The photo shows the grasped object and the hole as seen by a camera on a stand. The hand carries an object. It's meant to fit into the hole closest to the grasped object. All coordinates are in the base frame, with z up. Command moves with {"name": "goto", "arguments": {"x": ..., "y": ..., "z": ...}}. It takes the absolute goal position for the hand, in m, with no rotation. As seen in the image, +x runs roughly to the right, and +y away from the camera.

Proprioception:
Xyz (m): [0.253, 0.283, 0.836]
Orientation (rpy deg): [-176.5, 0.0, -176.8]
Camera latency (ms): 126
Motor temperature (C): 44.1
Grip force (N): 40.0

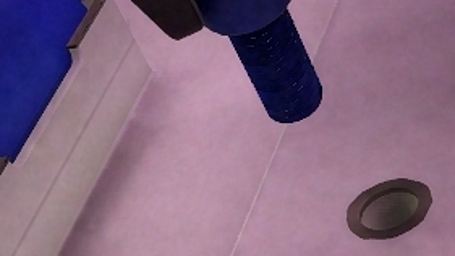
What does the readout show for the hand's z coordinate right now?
0.836
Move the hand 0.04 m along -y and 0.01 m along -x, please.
{"name": "goto", "arguments": {"x": 0.243, "y": 0.243, "z": 0.836}}
